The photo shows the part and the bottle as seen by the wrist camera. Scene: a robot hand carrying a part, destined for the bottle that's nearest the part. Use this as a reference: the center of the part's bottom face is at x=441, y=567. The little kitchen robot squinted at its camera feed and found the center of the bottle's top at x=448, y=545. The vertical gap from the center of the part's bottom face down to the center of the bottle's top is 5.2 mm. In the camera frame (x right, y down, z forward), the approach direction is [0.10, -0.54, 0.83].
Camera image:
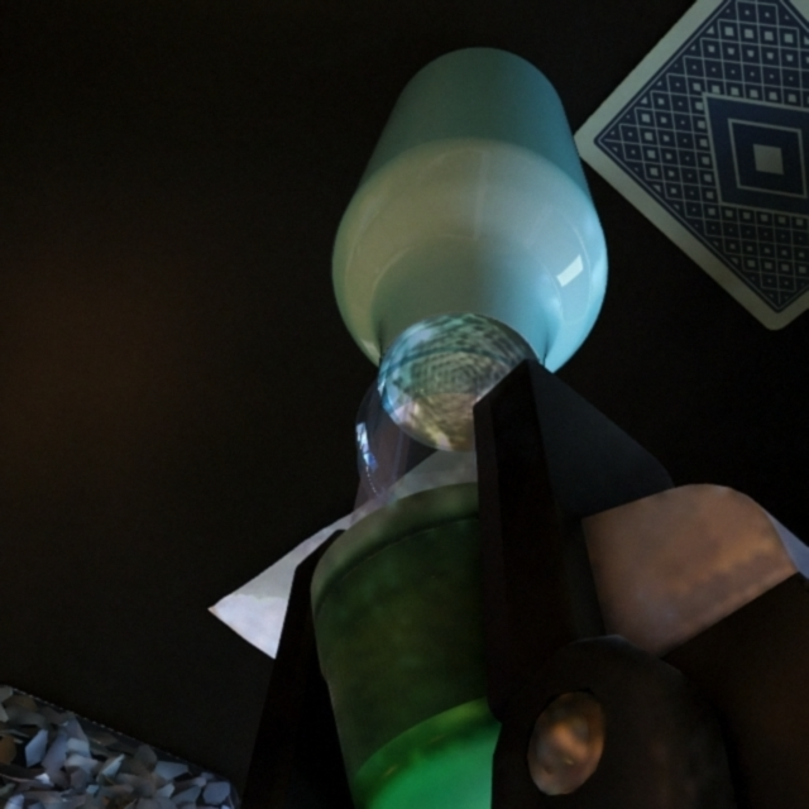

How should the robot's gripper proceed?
Swing the part's back end 19 degrees left and 11 degrees towards the camera, pivoting on its leading end. Shift the part 1.9 mm away from the camera. Then guide it straight on.
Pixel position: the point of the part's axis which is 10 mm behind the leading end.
x=470, y=661
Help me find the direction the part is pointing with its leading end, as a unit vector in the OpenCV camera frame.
[-0.23, -0.68, 0.69]
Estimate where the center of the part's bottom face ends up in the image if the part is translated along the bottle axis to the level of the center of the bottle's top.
x=444, y=531
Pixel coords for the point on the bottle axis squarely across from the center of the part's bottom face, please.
x=446, y=582
